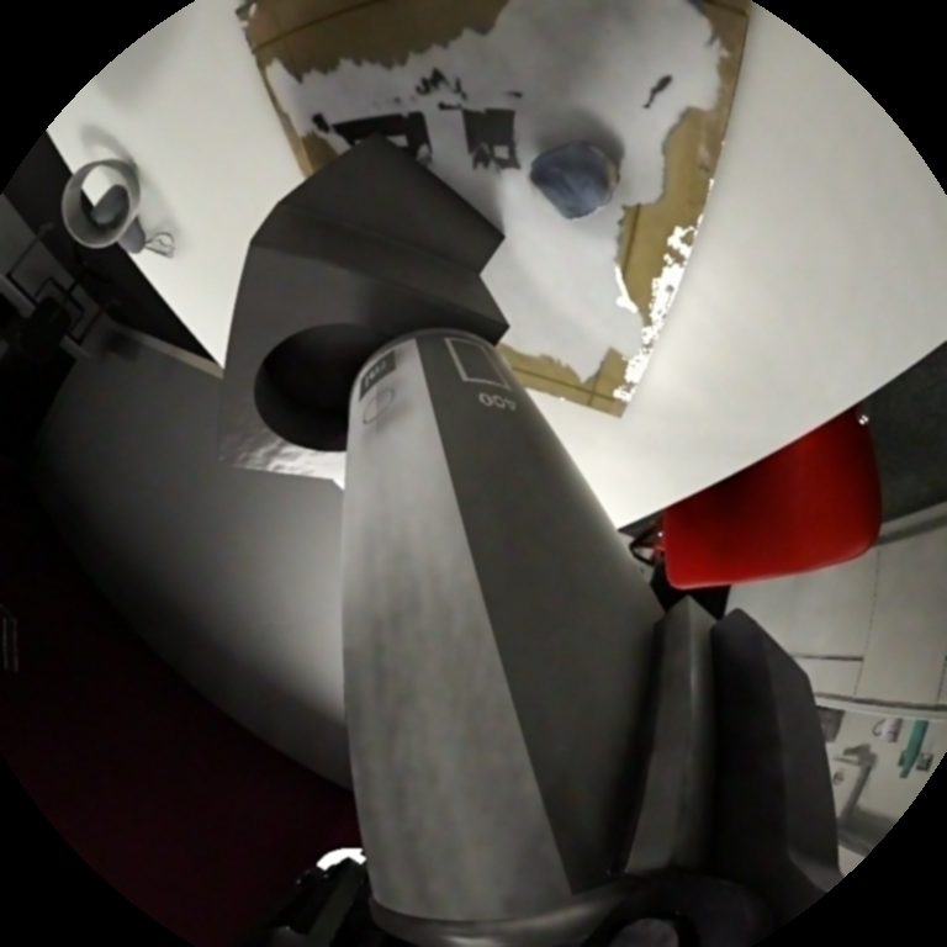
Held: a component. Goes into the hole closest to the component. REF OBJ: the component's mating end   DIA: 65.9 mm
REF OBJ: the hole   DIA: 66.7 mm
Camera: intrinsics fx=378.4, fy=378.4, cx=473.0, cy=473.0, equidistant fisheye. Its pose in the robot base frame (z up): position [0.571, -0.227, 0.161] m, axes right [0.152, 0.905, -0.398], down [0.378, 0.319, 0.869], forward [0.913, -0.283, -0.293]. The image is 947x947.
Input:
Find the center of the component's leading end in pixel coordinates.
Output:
(435, 410)
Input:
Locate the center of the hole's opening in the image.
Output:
(339, 397)
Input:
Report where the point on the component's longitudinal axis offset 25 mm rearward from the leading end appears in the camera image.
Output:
(445, 448)
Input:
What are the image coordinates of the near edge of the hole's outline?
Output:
(321, 324)
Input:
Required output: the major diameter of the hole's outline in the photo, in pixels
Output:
171
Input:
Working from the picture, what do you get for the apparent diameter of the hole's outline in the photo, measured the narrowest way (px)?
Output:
128
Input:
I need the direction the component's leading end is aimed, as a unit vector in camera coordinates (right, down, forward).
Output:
[-0.21, -0.64, 0.74]
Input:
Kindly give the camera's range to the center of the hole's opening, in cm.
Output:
14.8 cm
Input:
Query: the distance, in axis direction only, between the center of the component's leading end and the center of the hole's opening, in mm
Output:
9
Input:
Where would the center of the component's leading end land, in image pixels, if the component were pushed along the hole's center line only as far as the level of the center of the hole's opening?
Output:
(431, 393)
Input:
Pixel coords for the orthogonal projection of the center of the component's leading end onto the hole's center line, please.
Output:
(339, 414)
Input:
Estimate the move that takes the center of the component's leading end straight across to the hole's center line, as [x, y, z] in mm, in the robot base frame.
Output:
[-14.9, -26.9, 19.5]
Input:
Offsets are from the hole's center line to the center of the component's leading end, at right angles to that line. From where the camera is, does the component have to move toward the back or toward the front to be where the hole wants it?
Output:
front
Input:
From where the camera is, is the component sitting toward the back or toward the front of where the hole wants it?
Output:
back
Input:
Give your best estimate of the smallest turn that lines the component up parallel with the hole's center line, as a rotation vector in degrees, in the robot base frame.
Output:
[2, 12, -10]
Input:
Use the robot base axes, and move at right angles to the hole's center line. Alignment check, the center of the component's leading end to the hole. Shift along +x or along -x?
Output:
-x
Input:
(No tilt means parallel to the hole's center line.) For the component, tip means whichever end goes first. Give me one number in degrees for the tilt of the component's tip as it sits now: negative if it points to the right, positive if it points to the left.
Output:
-2°
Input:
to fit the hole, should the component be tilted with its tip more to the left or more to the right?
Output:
left
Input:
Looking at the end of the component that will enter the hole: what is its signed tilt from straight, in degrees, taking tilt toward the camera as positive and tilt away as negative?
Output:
-15°
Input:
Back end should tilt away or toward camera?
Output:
away
